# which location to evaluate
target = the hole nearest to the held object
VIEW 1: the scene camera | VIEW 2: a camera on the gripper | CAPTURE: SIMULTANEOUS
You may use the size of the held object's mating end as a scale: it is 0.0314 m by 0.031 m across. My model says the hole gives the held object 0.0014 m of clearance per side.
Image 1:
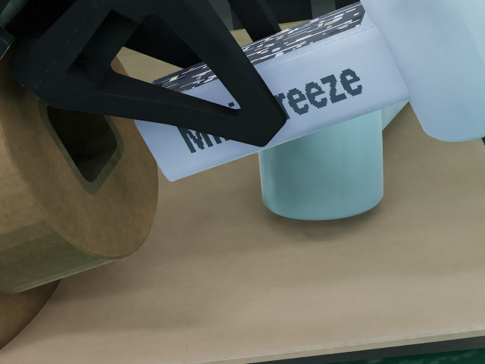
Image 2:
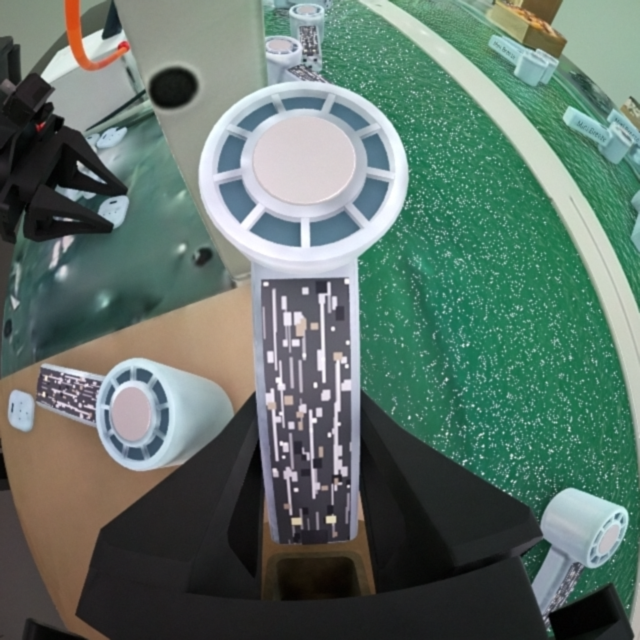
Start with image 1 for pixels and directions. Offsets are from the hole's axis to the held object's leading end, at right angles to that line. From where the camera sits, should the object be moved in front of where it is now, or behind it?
in front
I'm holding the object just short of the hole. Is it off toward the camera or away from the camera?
It's off away from the camera.
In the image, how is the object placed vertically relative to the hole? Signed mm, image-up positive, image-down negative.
-11.4 mm
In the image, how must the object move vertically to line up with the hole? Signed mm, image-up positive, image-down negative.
+11.4 mm
